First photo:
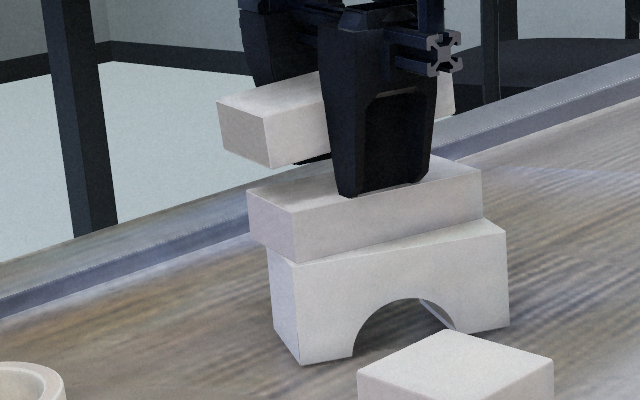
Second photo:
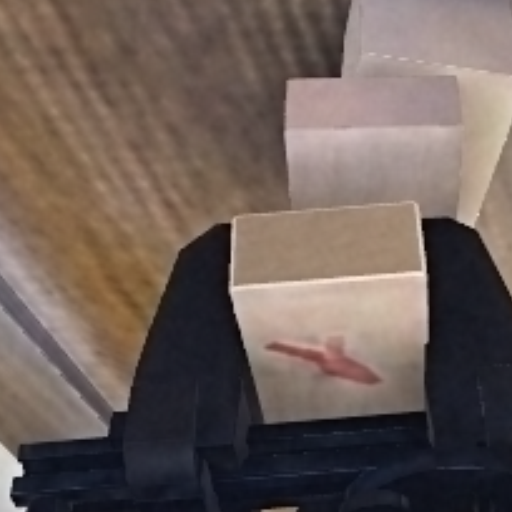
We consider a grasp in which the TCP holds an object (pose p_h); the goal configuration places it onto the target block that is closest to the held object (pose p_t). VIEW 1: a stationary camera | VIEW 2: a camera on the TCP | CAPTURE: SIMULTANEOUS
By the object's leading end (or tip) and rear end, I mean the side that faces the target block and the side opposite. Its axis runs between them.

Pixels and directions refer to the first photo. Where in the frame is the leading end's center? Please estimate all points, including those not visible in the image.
(340, 132)
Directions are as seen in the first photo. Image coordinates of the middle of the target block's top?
(363, 179)
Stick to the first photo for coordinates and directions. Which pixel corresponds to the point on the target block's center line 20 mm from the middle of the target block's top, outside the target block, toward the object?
(359, 110)
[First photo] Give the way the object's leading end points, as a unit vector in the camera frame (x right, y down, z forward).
[0.13, 0.93, 0.33]
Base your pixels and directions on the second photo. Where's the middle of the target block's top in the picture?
(375, 260)
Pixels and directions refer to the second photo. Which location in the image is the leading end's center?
(340, 324)
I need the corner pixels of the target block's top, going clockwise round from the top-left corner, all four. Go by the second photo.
(281, 128), (466, 124), (449, 362), (304, 366)
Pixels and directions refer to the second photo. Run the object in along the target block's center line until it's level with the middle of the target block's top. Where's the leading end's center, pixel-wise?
(340, 271)
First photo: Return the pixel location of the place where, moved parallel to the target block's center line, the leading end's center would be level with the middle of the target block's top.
(343, 176)
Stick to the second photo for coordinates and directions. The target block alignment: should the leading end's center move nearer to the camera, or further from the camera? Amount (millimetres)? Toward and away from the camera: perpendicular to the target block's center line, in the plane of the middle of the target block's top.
Nearer, 2.8 mm
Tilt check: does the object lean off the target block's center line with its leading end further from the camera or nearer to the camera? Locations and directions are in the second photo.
Nearer
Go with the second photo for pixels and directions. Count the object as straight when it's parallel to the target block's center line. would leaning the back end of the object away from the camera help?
no
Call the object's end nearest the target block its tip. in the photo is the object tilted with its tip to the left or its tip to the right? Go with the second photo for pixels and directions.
left
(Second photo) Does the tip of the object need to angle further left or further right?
Further right
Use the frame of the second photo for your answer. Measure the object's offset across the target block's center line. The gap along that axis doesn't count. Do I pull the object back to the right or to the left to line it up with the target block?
right
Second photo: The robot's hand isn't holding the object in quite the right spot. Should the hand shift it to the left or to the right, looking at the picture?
It should shift it to the right.
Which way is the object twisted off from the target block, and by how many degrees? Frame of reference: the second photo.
Counterclockwise, 3°
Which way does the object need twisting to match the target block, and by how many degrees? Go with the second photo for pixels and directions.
Clockwise, 3°
